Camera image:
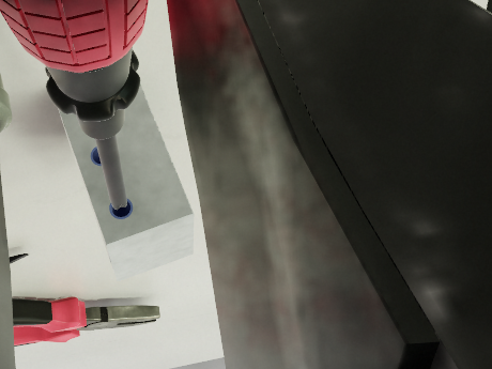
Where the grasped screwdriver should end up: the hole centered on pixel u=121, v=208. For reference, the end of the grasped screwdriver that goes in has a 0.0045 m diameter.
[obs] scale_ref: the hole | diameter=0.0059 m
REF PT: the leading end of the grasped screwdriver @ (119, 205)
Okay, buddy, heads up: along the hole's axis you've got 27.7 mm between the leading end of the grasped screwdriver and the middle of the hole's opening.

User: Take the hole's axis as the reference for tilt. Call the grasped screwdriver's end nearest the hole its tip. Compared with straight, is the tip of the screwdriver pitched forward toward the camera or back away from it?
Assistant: The tip is pitched back away from the camera.
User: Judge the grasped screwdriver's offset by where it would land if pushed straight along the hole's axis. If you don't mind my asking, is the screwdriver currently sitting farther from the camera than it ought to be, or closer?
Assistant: closer
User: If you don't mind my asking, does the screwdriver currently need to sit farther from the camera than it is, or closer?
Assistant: farther
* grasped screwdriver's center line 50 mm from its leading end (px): (107, 145)
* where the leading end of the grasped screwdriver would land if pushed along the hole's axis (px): (126, 237)
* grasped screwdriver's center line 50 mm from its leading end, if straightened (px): (101, 124)
